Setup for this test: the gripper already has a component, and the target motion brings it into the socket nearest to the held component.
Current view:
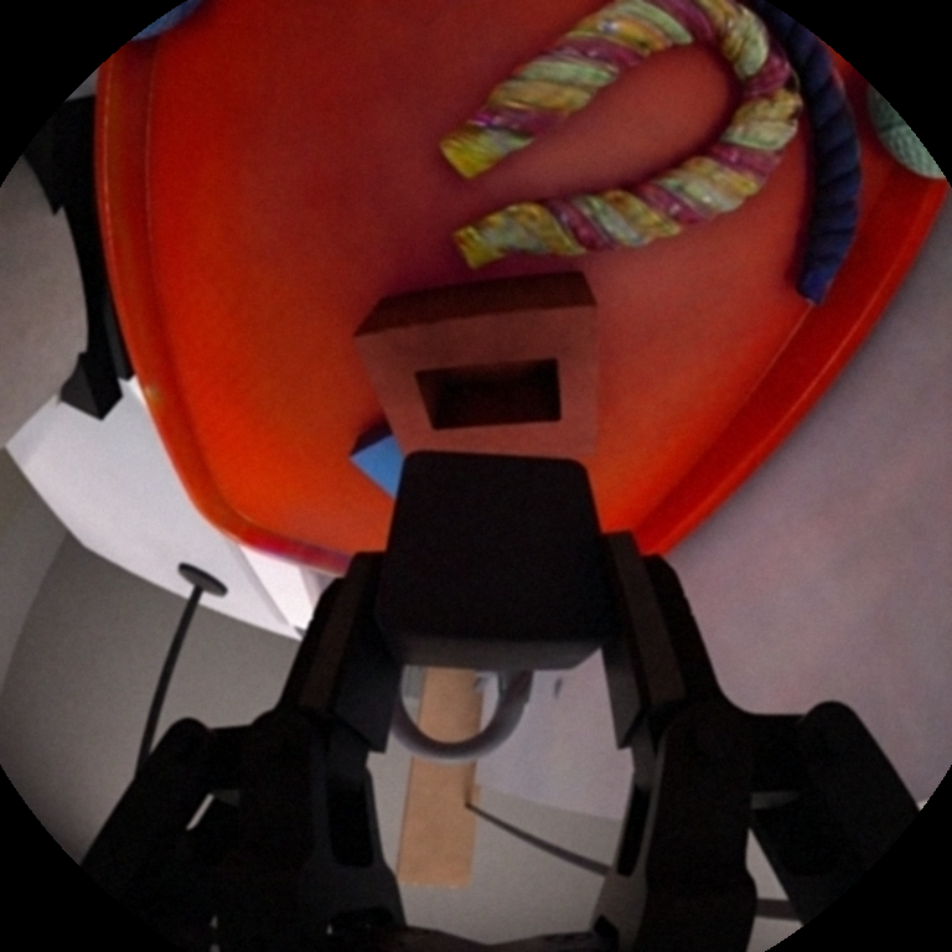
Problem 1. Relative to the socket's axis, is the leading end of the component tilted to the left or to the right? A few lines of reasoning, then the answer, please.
Leading end at (492, 484)
30 mm back along its center line: (494, 596)
If it were straight, that would be at (481, 596)
The difference has a component of 12.7 px to the right
At about 4.95 px/mm, that's 12.7 / 4.95 = 2.6 mm
Its rear end leans asin(2.6 / 30) = 5° that way, so its leading end points to the left
So: Left

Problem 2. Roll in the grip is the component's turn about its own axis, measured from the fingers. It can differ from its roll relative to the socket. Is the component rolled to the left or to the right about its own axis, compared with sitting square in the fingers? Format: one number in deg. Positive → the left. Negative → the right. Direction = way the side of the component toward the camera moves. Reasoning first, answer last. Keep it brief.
Across its leading end, its midline runs from (410, 479) to (570, 488)
Square in the fingers, that would run from (414, 492) to (573, 476)
So it's rolled about 14° to the right
So: -14

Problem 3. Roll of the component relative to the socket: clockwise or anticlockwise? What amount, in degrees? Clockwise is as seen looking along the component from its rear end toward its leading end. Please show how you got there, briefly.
Across its leading end, its midline runs from (410, 479) to (570, 488)
Matched to the socket, that would run from (414, 493) to (573, 475)
So it's rolled about 15° clockwise
So: 15° clockwise

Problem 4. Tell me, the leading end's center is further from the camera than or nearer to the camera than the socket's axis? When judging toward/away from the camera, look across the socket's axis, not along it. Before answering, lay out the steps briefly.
Leading end at (492, 484), socket at (489, 396)
Gap along the axis ≈ 33.7 mm
Pushed straight in, it lands at (499, 401)
Its miss has a component of 4.4 px further from the camera
Scale that way ≈ 2.58 px/mm
Offset = 4.4 / 2.58 = 1.7 mm
So: Further

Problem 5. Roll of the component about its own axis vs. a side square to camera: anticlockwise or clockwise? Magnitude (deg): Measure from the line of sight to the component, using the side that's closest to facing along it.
7° clockwise

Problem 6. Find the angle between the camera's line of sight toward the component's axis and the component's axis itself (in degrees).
49

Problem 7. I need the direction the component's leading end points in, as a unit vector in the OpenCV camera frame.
[0.01, -0.74, 0.68]

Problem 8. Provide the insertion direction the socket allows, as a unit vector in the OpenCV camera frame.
[0.10, -0.74, 0.66]
